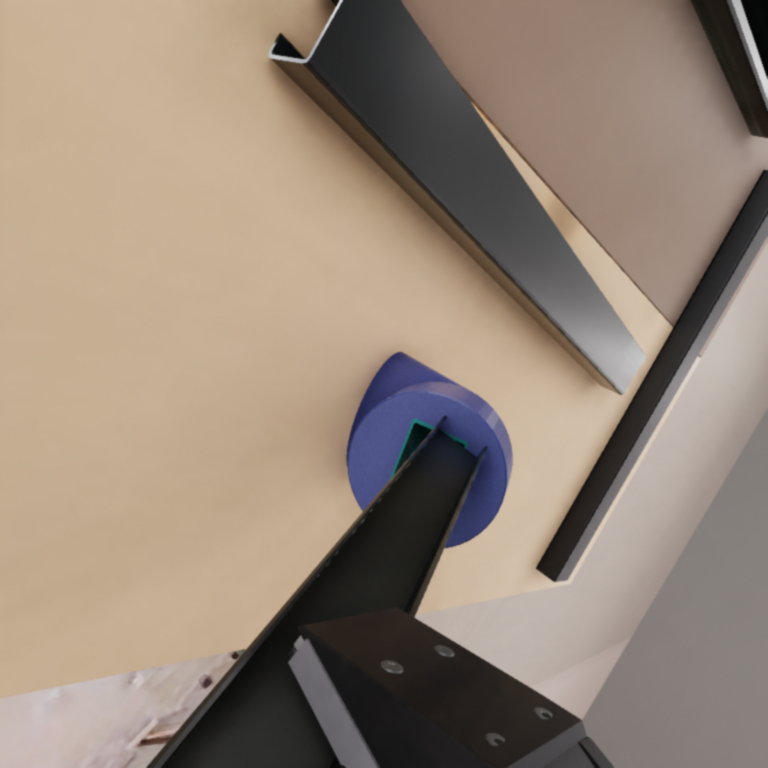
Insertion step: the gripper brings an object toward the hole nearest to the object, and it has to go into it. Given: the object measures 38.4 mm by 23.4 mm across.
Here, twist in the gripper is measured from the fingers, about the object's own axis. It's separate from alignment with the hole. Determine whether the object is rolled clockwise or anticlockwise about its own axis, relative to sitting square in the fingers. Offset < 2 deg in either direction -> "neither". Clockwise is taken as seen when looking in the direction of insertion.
neither
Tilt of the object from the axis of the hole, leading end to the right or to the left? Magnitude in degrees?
1 deg left
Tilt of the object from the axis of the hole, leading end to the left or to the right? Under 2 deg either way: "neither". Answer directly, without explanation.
neither
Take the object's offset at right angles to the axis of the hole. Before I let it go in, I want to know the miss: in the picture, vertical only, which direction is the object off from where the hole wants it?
Up
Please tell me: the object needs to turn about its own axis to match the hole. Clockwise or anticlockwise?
Anticlockwise
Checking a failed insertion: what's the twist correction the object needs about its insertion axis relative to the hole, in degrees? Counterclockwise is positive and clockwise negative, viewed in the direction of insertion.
14°
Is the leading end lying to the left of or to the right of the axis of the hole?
Right
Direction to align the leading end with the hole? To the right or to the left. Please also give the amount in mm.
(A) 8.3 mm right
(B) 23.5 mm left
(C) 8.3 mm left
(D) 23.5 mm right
C
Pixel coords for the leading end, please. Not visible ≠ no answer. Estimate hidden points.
(441,463)
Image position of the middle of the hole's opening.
(423,472)
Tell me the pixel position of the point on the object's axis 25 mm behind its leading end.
(430,481)
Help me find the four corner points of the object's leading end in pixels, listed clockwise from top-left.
(445,414), (488,446), (438,510), (397,478)
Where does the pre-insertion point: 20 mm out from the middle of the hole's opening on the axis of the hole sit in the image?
(412,485)
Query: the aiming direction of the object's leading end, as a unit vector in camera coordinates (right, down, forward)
[0.28, -0.17, 0.95]
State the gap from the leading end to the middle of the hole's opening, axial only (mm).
0.4
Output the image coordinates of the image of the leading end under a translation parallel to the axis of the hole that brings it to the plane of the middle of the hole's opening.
(442,463)
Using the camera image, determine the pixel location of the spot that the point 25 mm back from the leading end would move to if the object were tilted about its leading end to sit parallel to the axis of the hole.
(429,480)
